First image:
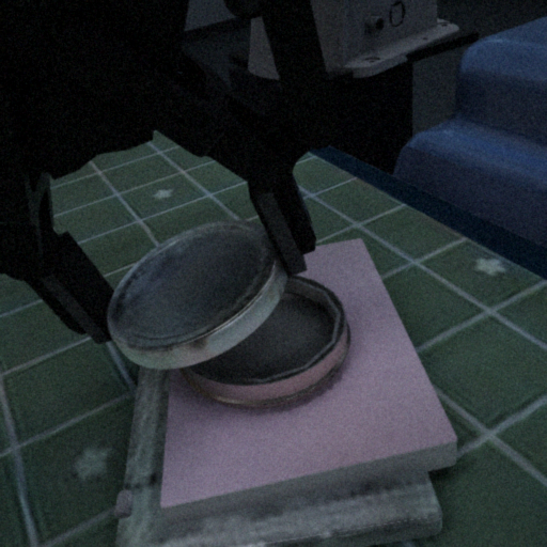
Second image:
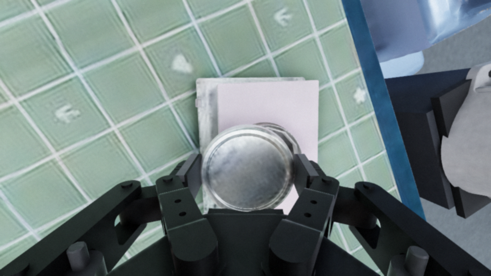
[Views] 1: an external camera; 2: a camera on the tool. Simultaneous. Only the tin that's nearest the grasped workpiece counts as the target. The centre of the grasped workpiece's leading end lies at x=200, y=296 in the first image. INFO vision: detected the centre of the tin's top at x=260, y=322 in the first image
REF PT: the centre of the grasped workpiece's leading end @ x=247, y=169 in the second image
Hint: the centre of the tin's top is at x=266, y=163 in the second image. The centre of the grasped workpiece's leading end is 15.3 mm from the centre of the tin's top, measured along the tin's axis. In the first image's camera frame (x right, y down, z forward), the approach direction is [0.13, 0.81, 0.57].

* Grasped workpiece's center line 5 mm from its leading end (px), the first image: x=194, y=286
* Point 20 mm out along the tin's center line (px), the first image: x=252, y=279
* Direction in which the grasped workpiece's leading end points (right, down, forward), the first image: [0.35, 0.72, 0.59]
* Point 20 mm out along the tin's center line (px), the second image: x=274, y=171
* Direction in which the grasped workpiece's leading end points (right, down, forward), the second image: [0.02, -0.23, 0.97]
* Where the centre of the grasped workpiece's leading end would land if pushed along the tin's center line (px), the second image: x=243, y=163
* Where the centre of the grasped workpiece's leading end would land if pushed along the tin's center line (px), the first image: x=209, y=328

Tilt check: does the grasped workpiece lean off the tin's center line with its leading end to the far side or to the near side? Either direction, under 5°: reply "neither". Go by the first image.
neither

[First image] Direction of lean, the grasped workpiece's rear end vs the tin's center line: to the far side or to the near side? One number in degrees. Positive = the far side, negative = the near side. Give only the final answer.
-1.7

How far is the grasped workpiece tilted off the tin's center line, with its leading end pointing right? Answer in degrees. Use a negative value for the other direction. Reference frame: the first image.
13.8

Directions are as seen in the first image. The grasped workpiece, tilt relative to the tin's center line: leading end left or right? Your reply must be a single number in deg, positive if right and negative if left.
13.8
